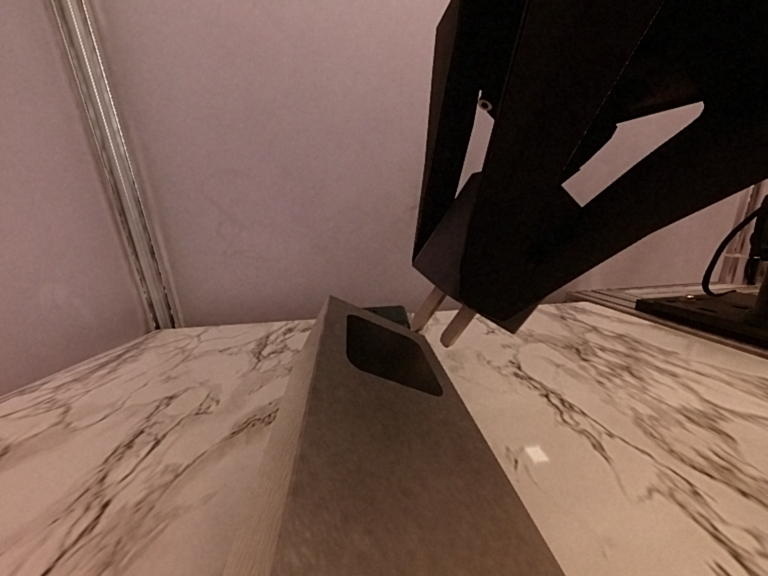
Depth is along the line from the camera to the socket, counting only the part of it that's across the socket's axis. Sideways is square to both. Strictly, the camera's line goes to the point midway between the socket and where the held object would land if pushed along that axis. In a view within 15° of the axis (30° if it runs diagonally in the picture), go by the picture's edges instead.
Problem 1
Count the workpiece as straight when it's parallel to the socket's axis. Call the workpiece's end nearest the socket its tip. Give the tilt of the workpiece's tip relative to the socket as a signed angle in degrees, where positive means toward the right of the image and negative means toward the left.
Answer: -2.8°
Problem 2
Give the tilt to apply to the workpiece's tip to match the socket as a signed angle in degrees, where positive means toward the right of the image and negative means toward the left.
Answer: +2.8°
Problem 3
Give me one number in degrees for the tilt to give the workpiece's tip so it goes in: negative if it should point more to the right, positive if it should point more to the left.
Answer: -2.8°
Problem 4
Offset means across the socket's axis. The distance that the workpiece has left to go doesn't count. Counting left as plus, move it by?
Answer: 8 mm
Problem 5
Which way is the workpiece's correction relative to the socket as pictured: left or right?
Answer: Left
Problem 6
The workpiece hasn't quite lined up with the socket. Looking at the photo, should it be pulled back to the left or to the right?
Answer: It should be pulled back to the left.
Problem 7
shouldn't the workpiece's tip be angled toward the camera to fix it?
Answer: no
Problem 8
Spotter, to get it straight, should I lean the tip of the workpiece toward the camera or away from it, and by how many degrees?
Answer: Away from the camera, 2.4°
